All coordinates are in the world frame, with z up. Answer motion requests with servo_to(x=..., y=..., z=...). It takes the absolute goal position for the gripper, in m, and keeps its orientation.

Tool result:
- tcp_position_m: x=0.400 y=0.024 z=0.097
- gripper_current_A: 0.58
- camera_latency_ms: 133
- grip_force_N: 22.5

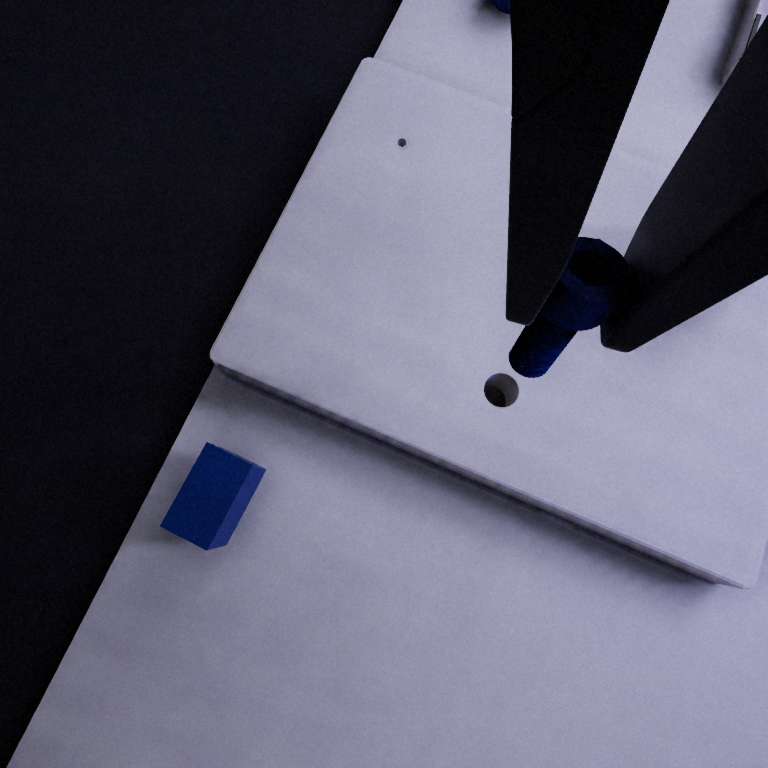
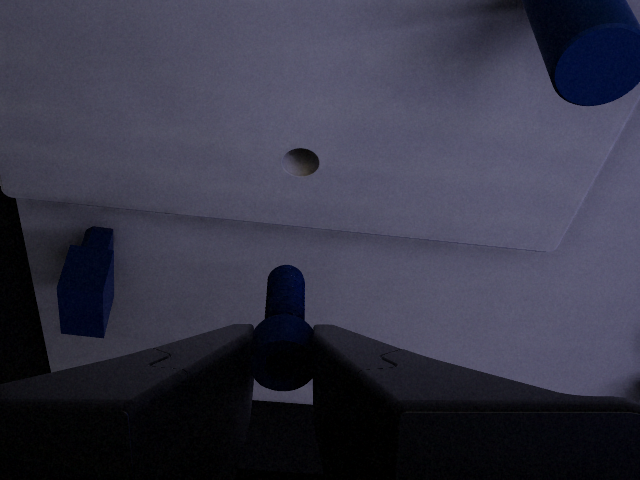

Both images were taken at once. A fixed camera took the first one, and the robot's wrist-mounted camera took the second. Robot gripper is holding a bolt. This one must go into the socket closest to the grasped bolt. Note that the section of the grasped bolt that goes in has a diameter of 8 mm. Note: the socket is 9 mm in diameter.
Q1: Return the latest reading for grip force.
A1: 22.5 N
